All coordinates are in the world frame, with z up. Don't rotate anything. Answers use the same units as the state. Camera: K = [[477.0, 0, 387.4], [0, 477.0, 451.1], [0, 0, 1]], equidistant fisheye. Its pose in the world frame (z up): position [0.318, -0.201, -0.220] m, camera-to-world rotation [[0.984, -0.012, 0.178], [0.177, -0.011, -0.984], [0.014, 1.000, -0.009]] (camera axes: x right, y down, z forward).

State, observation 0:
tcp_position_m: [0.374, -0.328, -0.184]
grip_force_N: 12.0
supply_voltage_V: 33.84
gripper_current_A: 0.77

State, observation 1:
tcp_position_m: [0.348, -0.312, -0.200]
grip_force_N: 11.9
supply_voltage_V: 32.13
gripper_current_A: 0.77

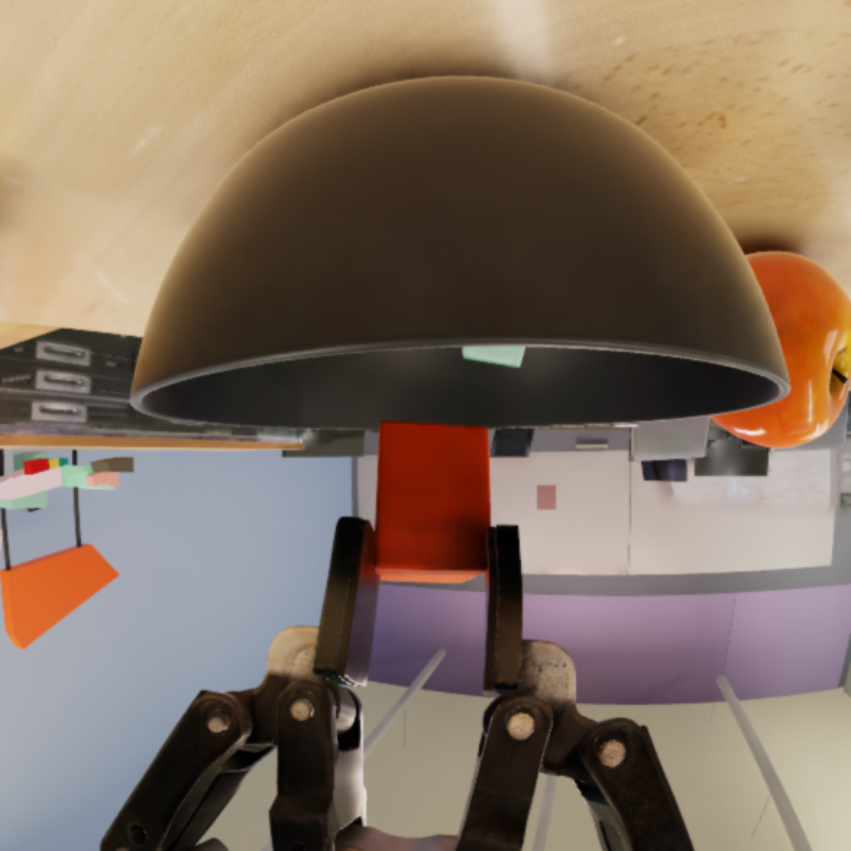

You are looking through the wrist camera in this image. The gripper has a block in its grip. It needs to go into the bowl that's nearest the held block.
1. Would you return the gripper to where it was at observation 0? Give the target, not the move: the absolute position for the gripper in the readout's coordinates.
[0.374, -0.328, -0.184]
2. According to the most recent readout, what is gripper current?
0.77 A
